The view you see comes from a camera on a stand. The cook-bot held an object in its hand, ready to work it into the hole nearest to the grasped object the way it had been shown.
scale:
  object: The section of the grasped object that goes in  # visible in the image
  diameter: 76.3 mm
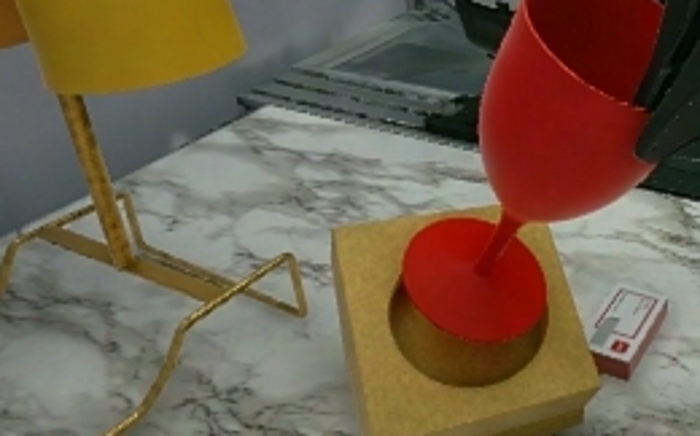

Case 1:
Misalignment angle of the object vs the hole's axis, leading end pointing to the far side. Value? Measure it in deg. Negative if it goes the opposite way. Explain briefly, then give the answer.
Leading end at [476, 277]
50 mm back along its center line: [513, 218]
If it were straight, that would be at [495, 230]
The difference has a component of 19.5 px to the far side
At about 1.83 px/mm, that's 19.5 / 1.83 = 10.7 mm
Its tail end leans asin(10.7 / 50) = 12° that way, so its leading end points to the near side
Answer: -12

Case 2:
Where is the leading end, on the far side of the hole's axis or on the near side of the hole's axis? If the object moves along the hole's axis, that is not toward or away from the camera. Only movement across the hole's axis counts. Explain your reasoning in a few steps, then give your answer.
Leading end at [476, 277], hole at [471, 310]
Gap along the axis ≈ 10.9 mm
Pushed straight in, it lands at [473, 286]
Its miss has a component of 22.6 px to the far side
Scale that way ≈ 1.79 px/mm
Offset = 22.6 / 1.79 = 12.6 mm
Answer: far side

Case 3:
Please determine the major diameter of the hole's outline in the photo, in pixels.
161

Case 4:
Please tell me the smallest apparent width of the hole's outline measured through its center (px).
147

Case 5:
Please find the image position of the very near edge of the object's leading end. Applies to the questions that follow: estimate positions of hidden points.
[454, 337]

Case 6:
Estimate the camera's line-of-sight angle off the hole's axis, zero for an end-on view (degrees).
25

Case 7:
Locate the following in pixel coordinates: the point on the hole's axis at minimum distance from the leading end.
[475, 301]
